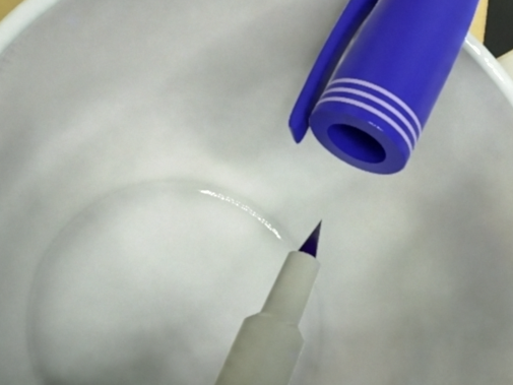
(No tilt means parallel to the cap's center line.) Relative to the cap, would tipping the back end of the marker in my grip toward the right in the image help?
No
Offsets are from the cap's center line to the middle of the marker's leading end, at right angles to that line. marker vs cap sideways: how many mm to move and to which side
0.8 mm, left
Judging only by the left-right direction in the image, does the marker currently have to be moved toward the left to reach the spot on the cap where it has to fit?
Yes
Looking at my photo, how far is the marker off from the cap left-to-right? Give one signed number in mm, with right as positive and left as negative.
+0.8 mm
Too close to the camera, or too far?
Too close.
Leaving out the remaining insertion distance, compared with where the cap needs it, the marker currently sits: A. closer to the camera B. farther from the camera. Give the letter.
A
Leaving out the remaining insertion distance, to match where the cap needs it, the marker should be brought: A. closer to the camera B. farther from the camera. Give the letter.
B
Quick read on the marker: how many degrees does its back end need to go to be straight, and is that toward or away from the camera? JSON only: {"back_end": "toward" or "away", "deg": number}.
{"back_end": "away", "deg": 5}
